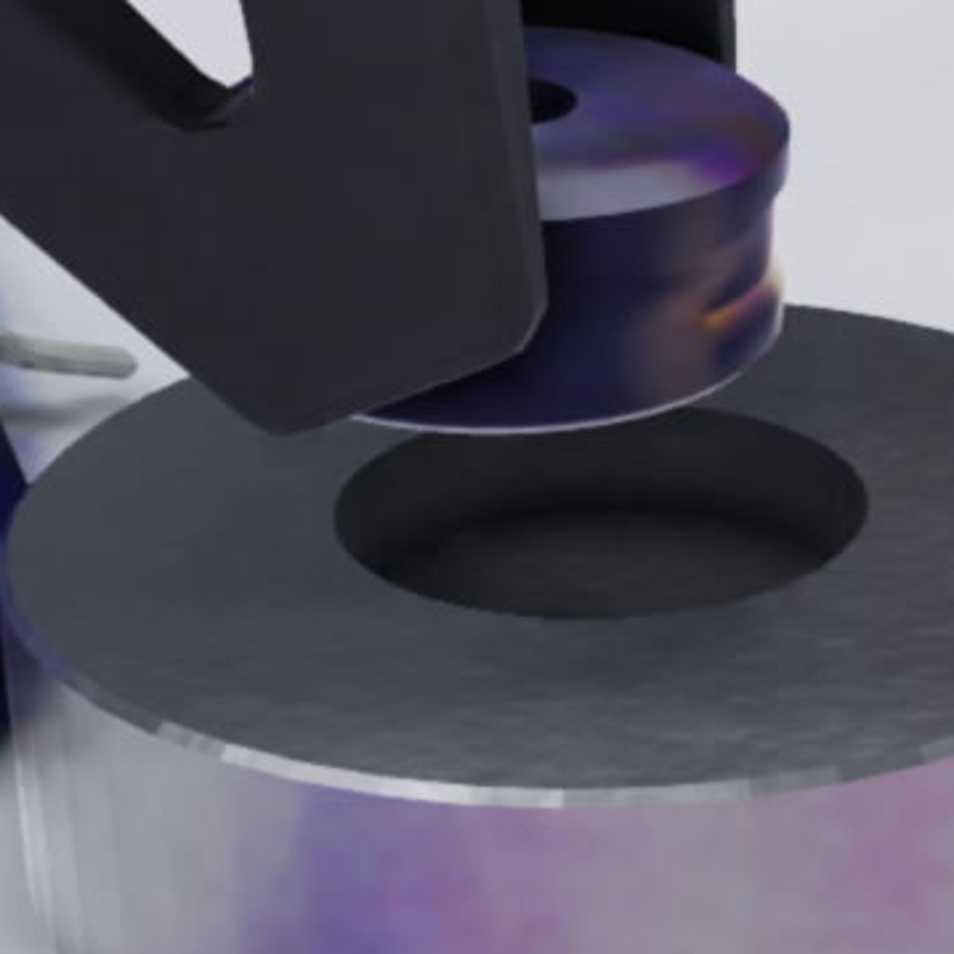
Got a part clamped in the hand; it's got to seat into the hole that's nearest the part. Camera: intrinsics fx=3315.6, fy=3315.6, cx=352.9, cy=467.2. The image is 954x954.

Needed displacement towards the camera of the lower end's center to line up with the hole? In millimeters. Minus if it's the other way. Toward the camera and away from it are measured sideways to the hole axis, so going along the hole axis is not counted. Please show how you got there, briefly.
Lower end at [492, 327], hole at [598, 502]
Gap along the axis ≈ 14.7 mm
Pushed straight in, it lands at [504, 602]
Its miss has a component of 96.8 px towards the camera
Scale that way ≈ 8.1 px/mm
Offset = 96.8 / 8.1 = 12.0 mm
So: -12.0
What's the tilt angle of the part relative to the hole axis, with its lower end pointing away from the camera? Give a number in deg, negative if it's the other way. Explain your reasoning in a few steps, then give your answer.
If it were straight, the part would be seen about 69° from end-on
It's seen about 68° from end-on
Its upper end leans 69 - 68 = 1° towards the camera, so its lower end points away from the camera
So: 1
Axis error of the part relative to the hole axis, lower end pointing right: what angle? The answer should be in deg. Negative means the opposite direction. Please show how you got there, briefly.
Lower end at [492, 327]
10 mm back along its center line: [492, 129]
If it were straight, that would be at [483, 128]
The difference has a component of 9.2 px right
At about 21.31 px/mm, that's 9.2 / 21.31 = 0.4 mm
Its upper end leans asin(0.4 / 10) = 2° that way, so its lower end points left
So: -2
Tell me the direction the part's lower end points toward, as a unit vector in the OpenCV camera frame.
[0.01, 0.91, 0.41]
